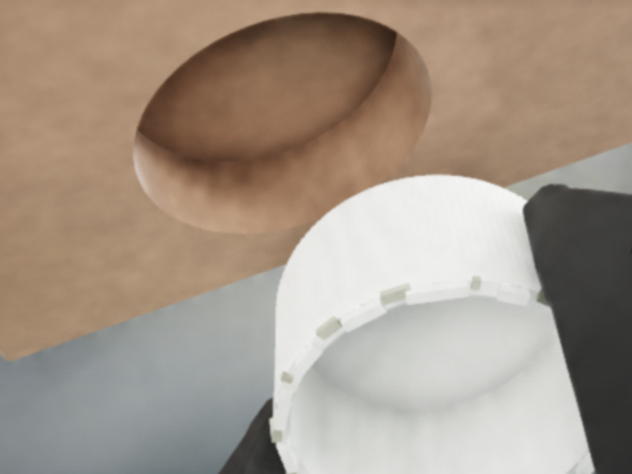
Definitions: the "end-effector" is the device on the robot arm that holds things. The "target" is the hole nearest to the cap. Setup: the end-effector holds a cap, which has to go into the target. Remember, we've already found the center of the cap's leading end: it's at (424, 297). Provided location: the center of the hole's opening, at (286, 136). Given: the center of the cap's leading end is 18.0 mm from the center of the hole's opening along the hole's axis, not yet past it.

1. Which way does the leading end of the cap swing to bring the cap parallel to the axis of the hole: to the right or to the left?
left

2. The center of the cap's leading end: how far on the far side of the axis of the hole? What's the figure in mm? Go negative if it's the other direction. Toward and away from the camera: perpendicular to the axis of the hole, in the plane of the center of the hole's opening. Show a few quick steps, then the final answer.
Leading end at (424, 297), hole at (286, 136)
Gap along the axis ≈ 18.0 mm
Pushed straight in, it lands at (369, 163)
Its miss has a component of 56.6 px further from the camera
Scale that way ≈ 6.01 px/mm
Offset = 56.6 / 6.01 = 9.4 mm
Answer: 9.4

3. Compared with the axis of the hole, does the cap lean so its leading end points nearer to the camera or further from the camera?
further
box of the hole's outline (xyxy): [134, 12, 431, 233]
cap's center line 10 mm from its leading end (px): (436, 363)
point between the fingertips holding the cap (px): (454, 352)
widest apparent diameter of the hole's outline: 309 px
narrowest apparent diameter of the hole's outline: 204 px
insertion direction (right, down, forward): [-0.29, -0.82, 0.49]
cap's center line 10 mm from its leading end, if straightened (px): (459, 381)
